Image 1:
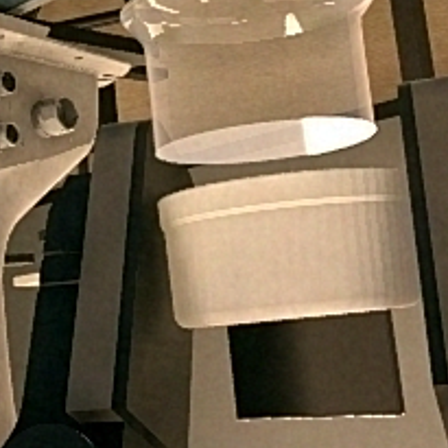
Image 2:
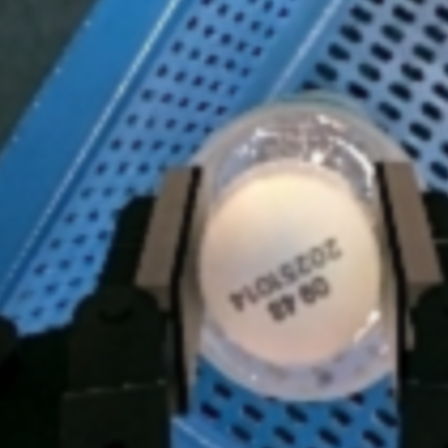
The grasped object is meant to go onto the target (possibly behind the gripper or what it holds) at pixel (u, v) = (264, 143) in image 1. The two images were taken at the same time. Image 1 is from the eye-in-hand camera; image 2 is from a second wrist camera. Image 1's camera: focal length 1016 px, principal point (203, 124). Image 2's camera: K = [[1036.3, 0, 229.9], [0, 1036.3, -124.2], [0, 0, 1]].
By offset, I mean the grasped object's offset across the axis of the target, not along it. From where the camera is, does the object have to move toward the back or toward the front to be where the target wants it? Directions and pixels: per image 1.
front
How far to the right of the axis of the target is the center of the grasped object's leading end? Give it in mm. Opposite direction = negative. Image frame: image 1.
+1.6
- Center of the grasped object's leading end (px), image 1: (284, 190)
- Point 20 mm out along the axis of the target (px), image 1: (286, 322)
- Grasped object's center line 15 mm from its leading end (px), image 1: (299, 317)
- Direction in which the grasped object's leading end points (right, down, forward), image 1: [-0.10, -0.98, 0.19]
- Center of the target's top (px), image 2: (294, 293)
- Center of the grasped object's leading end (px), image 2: (290, 250)
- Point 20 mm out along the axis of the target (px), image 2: (291, 322)
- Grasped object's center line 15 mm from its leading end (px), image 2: (288, 268)
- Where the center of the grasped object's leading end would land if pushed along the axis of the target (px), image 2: (291, 245)
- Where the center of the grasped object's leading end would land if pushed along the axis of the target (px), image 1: (280, 152)
